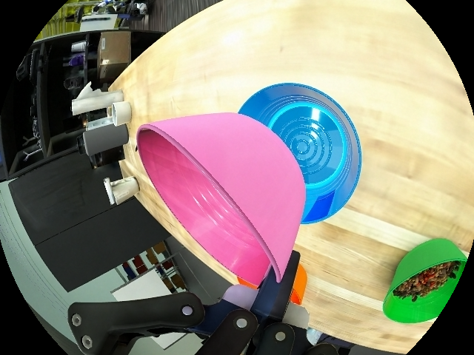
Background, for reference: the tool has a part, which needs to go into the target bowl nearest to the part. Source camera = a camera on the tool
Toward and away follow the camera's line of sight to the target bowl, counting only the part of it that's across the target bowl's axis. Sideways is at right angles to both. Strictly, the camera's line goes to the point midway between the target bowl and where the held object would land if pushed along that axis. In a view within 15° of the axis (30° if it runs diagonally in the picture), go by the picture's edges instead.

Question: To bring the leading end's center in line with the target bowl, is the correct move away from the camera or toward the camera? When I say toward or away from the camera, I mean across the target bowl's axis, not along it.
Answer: toward

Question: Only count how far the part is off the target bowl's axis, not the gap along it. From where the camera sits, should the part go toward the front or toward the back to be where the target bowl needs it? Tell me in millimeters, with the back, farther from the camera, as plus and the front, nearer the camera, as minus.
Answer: -18 mm

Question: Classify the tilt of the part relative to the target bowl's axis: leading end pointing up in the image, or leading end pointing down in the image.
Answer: up

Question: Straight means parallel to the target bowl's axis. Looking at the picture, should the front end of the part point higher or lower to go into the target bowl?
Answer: lower

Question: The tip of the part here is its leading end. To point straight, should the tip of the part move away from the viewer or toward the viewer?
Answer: away

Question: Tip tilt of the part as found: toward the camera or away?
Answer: As found, the tip is tilted 13° toward the camera.
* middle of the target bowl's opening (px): (285, 159)
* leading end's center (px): (245, 175)
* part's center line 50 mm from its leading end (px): (191, 221)
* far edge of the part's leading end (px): (220, 188)
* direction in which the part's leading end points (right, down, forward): [0.65, -0.55, 0.52]
